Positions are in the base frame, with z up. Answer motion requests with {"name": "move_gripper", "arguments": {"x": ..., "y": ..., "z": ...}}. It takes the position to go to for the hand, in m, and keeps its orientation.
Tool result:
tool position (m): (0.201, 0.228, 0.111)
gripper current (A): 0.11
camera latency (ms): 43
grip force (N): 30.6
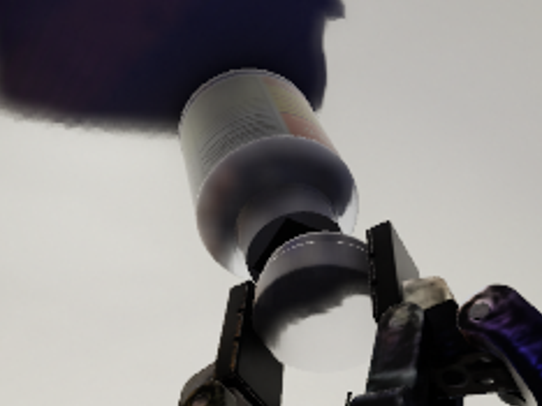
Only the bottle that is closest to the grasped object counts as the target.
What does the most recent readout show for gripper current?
0.11 A

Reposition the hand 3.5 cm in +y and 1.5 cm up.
{"name": "move_gripper", "arguments": {"x": 0.201, "y": 0.263, "z": 0.126}}

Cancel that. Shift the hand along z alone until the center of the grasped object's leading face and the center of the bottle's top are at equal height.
{"name": "move_gripper", "arguments": {"x": 0.201, "y": 0.228, "z": 0.091}}
